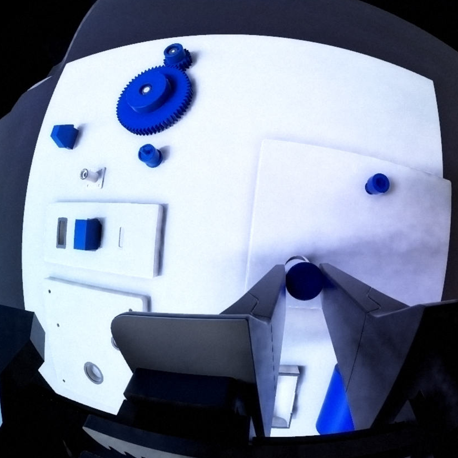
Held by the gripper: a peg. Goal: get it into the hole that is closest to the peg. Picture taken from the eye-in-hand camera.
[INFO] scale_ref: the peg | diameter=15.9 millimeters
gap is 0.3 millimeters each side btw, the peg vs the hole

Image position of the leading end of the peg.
(296, 272)

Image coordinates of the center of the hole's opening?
(297, 269)

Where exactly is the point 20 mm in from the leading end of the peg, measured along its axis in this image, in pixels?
(299, 275)

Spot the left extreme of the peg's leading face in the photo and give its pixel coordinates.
(283, 272)

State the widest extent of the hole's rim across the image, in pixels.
27

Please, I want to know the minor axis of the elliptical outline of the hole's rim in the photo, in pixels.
26

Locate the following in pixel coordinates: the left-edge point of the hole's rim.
(284, 269)

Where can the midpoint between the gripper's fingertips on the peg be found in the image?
(298, 274)

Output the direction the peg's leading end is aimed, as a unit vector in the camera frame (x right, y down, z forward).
[0.02, -0.03, 1.00]

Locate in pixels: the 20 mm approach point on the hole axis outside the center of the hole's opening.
(303, 273)

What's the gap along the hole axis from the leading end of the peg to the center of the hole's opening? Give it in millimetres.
Can't tell exactly from nearly end-on: about 0 to 10 mm. A side view would settle it.

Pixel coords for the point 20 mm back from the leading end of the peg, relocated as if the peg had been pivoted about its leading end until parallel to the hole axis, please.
(301, 277)

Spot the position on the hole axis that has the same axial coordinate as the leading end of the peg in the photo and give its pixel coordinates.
(298, 270)

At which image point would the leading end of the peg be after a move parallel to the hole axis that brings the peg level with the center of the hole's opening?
(295, 271)

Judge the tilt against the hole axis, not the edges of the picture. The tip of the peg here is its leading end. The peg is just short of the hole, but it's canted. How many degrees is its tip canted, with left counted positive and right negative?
-4°

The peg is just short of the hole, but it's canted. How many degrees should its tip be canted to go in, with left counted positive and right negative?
+4°

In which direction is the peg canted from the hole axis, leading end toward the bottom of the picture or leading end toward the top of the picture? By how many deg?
3° down

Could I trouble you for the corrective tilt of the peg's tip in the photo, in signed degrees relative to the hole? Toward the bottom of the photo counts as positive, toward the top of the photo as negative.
-3°
